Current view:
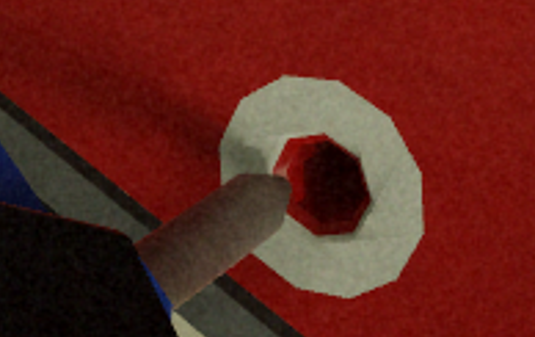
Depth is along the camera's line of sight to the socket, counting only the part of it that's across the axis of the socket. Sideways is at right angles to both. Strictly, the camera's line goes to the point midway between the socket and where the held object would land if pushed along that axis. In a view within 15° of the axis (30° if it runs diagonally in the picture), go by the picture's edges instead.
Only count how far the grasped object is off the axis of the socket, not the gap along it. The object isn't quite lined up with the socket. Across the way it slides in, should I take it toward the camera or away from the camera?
toward
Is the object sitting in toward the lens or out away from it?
out
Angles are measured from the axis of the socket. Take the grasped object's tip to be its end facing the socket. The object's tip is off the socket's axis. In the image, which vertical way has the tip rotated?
Up
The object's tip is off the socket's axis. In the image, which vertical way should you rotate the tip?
Down
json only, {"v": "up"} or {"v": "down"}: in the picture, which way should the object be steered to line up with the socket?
{"v": "down"}
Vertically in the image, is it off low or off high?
High
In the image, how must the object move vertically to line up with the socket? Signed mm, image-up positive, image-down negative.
-2 mm
